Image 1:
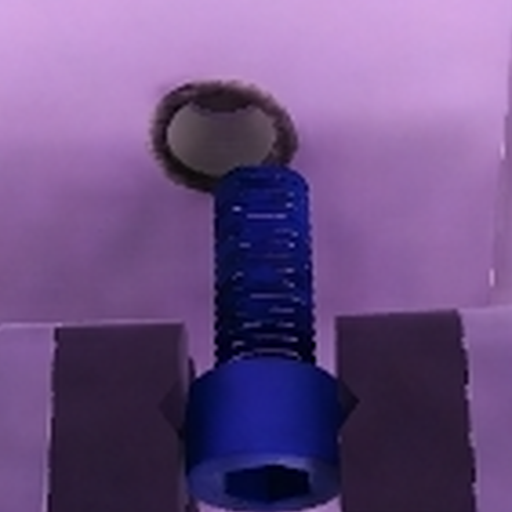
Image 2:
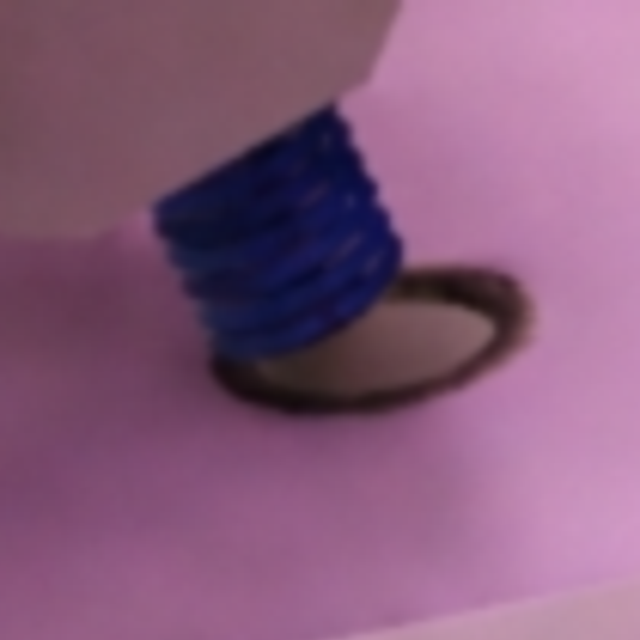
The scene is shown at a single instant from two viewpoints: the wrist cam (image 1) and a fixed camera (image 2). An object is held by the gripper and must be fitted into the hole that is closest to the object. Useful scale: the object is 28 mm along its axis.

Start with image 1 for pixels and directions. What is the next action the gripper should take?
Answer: Swing the object's back end 13° towards the camera, pivoting on its leading end. Move the object 3.5 mm left and 2.3 mm towards the camera. Then slide it straight in.
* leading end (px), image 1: (261, 187)
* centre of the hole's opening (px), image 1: (220, 139)
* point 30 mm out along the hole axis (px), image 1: (214, 401)
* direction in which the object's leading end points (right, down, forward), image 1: [0.01, -0.87, 0.49]
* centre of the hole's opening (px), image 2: (374, 338)
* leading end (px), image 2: (308, 301)
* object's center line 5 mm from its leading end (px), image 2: (257, 189)
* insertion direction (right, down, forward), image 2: [0.12, 0.86, 0.49]
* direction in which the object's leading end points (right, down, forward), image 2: [0.34, 0.80, 0.50]
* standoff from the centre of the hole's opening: 3.6 mm
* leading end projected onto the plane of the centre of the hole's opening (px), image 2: (323, 387)
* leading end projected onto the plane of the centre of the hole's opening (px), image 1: (261, 160)
